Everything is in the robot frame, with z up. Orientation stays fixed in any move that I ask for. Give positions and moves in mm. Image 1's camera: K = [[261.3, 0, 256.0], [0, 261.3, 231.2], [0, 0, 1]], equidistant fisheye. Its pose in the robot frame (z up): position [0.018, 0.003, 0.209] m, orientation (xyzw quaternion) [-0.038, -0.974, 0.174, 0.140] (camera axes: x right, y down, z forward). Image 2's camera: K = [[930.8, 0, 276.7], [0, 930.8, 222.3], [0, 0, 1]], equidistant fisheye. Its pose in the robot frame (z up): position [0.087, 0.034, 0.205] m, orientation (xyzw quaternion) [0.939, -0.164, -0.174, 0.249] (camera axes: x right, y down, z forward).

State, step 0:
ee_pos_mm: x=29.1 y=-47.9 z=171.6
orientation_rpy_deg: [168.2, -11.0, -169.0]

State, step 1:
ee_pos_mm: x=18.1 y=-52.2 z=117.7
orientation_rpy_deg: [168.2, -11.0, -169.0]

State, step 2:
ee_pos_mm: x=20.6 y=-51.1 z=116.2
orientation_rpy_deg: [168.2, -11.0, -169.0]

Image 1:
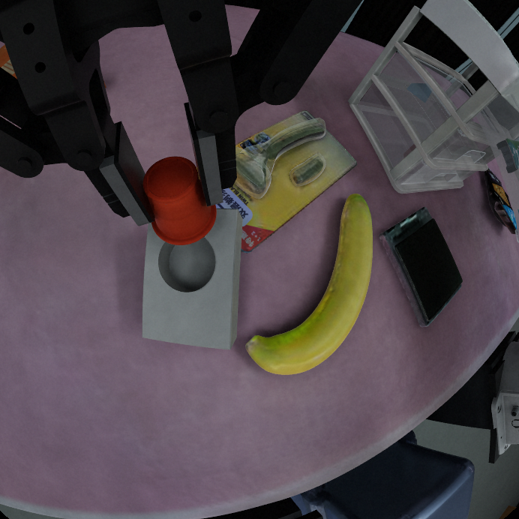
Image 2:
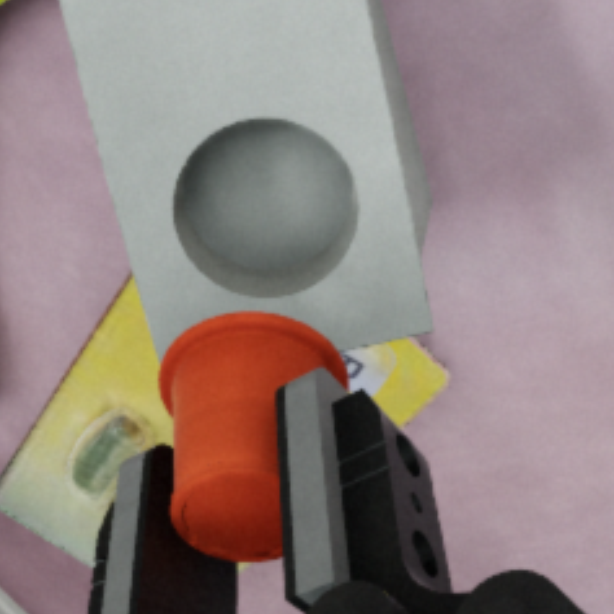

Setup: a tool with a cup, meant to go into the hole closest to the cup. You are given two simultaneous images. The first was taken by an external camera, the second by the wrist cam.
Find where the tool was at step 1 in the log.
x=18.1 y=-52.2 z=117.7
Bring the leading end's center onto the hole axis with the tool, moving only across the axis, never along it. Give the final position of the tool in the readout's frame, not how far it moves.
x=28.9 y=-32.1 z=109.7
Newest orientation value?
[168.2, -11.0, -169.0]
